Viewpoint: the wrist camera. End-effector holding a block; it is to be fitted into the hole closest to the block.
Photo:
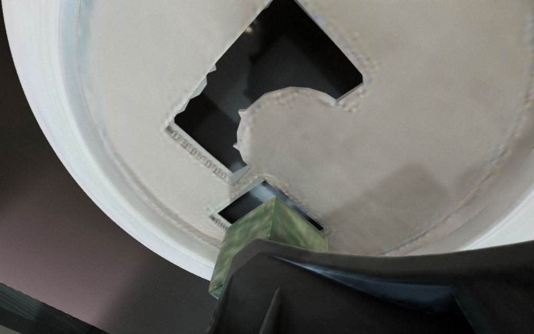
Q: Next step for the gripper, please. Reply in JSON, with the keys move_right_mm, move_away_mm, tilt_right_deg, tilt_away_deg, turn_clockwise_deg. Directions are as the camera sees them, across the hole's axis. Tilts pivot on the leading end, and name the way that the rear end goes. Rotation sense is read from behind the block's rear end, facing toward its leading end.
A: {"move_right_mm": -4.9, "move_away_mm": 1.4, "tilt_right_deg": -2, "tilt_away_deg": 0, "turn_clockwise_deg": -2}
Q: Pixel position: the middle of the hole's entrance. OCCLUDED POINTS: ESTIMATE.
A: (265, 224)
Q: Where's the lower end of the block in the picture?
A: (276, 231)
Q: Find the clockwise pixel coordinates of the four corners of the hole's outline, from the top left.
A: (207, 217), (260, 175), (327, 230), (270, 262)
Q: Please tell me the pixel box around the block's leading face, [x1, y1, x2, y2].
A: [225, 192, 329, 263]
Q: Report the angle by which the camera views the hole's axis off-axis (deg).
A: 47.6°
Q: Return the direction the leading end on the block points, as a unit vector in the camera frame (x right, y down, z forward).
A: [0.12, -0.60, 0.79]
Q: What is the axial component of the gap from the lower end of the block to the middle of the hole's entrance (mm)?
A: 4.1 mm
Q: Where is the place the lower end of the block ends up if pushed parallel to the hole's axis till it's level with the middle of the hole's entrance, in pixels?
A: (277, 224)
